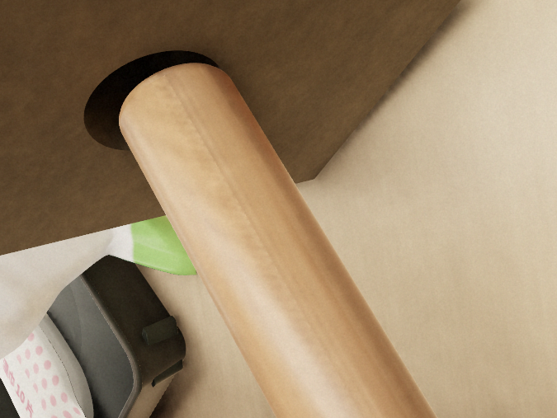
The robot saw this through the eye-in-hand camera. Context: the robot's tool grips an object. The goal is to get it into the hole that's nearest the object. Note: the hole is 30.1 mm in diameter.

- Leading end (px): (175,101)
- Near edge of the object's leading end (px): (156,66)
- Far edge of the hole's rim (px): (179,138)
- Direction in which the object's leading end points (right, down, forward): [-0.51, -0.84, 0.18]
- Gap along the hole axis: 1.9 mm
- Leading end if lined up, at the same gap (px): (163,112)
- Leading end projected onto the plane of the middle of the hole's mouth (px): (171,94)
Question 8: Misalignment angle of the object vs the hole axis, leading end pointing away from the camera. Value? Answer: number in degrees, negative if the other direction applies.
-1.2
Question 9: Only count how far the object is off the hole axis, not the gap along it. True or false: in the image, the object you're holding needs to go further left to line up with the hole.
True
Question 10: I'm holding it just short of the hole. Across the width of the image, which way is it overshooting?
To the right.
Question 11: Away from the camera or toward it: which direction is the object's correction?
Away from the camera.
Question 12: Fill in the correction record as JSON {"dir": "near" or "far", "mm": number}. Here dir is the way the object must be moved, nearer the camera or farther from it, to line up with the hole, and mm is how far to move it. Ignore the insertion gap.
{"dir": "far", "mm": 1.6}
